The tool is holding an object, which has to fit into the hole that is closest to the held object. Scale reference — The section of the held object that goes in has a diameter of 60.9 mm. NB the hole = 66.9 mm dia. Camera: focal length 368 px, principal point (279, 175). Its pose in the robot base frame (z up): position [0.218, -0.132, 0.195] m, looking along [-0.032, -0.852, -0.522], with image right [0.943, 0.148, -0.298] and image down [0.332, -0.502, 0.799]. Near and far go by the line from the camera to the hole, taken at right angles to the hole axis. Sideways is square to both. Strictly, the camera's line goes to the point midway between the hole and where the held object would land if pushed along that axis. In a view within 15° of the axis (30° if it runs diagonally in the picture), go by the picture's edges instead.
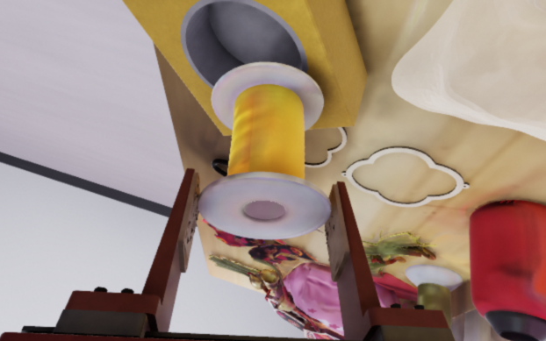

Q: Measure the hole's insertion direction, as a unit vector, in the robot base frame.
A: [0.00, 0.00, -1.00]

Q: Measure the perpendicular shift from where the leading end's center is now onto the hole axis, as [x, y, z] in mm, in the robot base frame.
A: [-20.6, 10.8, 0.0]

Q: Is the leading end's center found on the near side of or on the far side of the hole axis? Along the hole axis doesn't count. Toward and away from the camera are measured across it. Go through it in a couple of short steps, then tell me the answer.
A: Leading end at (267, 103), hole at (243, 59)
Gap along the axis ≈ 15.0 mm
Pushed straight in, it lands at (275, 85)
Its miss has a component of 7.3 px to the far side
Scale that way ≈ 1.29 px/mm
Offset = 7.3 / 1.29 = 5.7 mm
So: far side

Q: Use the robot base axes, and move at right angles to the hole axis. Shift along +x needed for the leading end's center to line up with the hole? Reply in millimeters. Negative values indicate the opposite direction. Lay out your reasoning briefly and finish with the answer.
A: Move right ≈ -22.6 mm, along [0.97, -0.23, 0.00]
Move to the far side ≈ -5.6 mm, along [-0.23, -0.97, 0.00]
x: -22.6 × 0.97 + -5.6 × -0.23 = -20.6 mm
So: -20.6

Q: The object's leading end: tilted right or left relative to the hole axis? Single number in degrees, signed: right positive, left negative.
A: -15

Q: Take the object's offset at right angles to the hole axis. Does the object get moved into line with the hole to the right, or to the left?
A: left

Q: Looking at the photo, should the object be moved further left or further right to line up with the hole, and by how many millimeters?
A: Further left, 22.6 mm
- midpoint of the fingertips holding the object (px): (264, 194)
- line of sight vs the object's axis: 48 degrees
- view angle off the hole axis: 45 degrees
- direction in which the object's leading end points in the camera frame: [0.03, -0.85, 0.52]
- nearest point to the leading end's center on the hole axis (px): (232, 77)
